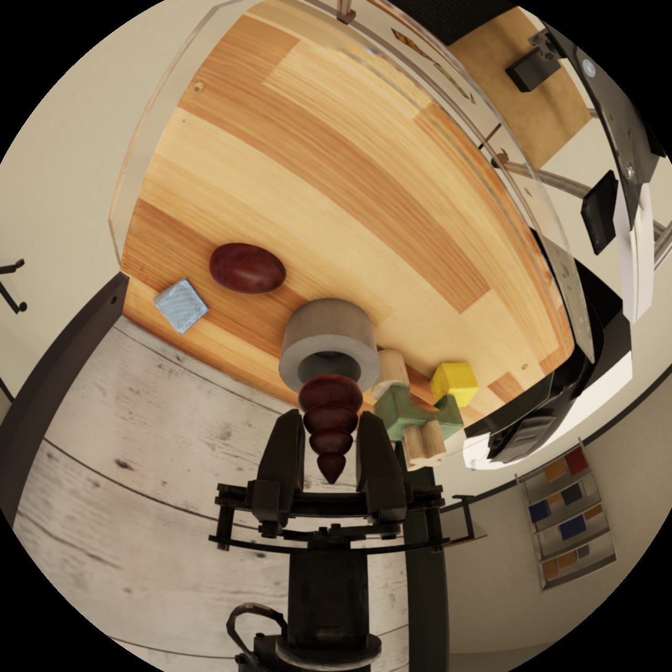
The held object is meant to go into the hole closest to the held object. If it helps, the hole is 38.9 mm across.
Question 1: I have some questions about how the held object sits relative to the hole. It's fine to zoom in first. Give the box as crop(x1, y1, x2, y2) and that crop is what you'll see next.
crop(230, 300, 480, 550)
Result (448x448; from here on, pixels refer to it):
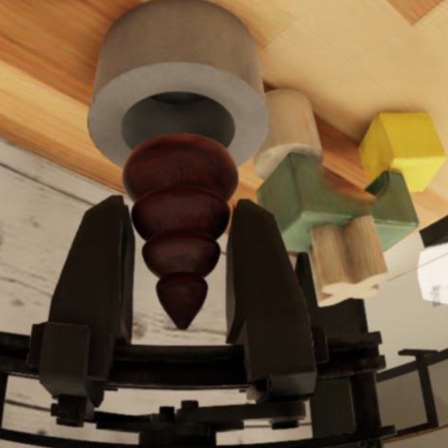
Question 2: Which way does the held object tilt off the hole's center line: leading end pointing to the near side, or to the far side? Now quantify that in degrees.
Near side, 4°
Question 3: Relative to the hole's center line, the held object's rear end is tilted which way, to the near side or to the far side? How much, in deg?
Far side, 4°
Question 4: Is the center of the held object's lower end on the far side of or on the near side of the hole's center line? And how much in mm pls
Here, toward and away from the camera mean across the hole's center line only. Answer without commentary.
Near side, 7 mm
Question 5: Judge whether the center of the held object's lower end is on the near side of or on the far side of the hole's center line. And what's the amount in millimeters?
Near side, 7 mm
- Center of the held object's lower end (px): (179, 158)
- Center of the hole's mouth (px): (177, 132)
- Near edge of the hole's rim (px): (178, 91)
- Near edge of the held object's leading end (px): (180, 129)
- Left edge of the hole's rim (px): (120, 131)
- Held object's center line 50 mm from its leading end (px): (182, 320)
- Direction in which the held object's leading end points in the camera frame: [-0.02, -0.71, 0.70]
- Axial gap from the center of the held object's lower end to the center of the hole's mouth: 17 mm
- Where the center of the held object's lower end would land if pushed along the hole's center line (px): (180, 117)
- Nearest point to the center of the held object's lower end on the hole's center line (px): (177, 172)
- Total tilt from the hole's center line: 4°
